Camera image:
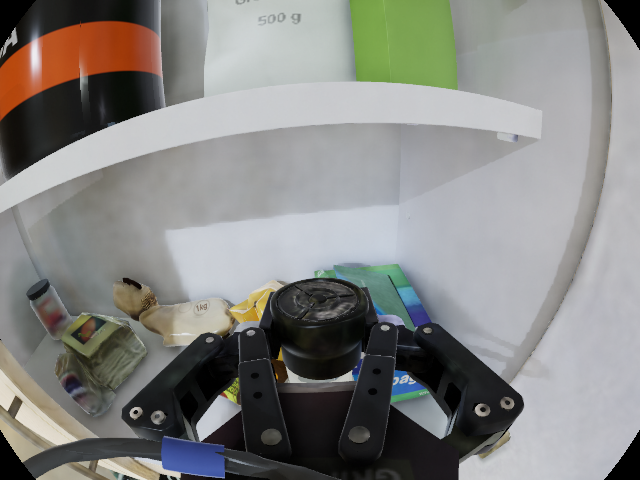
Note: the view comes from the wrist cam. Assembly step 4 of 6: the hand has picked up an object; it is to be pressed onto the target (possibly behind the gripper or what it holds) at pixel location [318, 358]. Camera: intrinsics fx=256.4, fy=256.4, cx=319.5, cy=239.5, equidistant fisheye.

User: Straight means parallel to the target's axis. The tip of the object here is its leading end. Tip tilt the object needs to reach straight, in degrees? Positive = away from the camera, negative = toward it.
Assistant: +10°
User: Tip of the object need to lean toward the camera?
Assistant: No
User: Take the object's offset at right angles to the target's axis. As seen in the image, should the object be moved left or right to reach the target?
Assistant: Left
